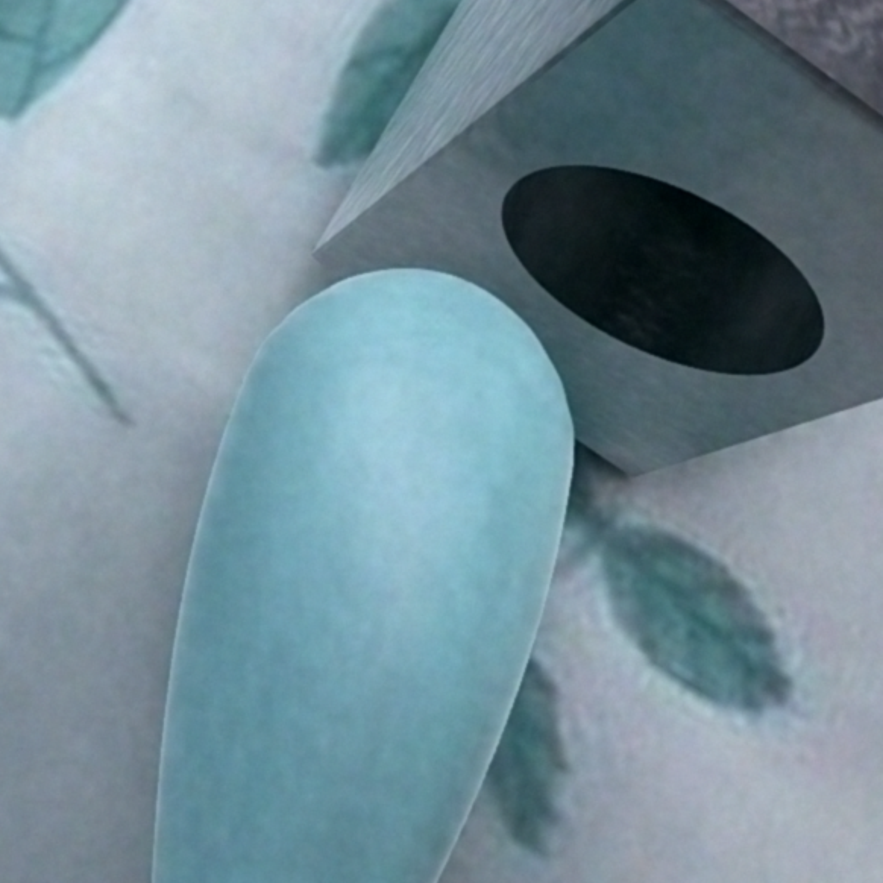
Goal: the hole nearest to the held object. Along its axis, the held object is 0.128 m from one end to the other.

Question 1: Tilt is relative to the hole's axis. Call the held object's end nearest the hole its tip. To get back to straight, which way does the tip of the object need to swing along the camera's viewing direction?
Away from the camera

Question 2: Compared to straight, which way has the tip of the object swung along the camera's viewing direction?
Toward the camera

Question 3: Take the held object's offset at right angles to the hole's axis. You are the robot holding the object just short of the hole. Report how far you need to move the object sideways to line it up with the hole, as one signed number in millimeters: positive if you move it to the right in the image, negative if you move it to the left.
+17.8 mm

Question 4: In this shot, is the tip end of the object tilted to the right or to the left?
It's tilted to the left.

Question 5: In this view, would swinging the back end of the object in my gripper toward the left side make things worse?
No

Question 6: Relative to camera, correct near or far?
Near
